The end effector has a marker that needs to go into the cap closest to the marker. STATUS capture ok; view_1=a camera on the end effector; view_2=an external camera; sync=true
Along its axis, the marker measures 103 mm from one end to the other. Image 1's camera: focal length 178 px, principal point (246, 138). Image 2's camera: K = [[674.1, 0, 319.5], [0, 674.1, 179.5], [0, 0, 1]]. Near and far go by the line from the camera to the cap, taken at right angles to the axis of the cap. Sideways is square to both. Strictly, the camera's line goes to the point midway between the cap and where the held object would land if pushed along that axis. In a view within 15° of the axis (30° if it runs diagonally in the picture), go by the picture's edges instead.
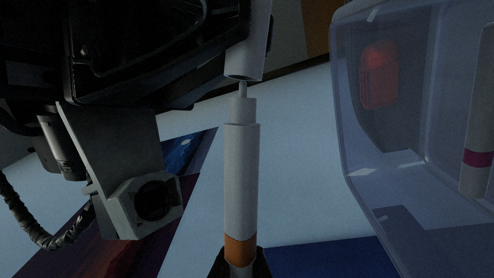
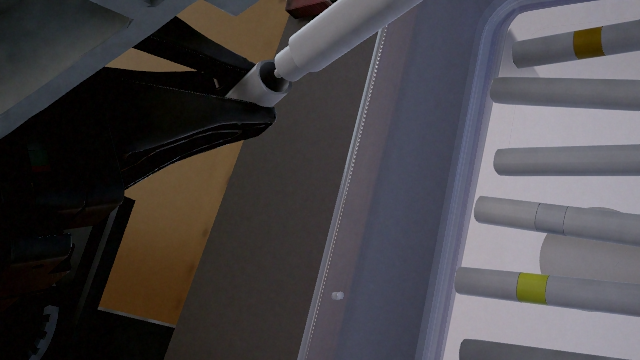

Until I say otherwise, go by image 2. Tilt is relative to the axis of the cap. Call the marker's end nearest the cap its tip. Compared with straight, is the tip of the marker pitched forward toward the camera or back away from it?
The tip is pitched forward toward the camera.

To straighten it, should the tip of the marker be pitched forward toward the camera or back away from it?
The tip should be pitched back away from the camera.
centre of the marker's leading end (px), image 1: (243, 80)
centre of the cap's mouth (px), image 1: (242, 78)
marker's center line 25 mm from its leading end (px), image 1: (242, 147)
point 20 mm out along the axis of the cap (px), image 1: (236, 132)
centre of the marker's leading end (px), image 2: (276, 75)
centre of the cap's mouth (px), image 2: (274, 76)
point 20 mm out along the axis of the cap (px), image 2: (307, 46)
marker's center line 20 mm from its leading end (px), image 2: (314, 47)
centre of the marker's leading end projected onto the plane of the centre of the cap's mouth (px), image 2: (274, 76)
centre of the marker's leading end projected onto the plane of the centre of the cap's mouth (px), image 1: (243, 77)
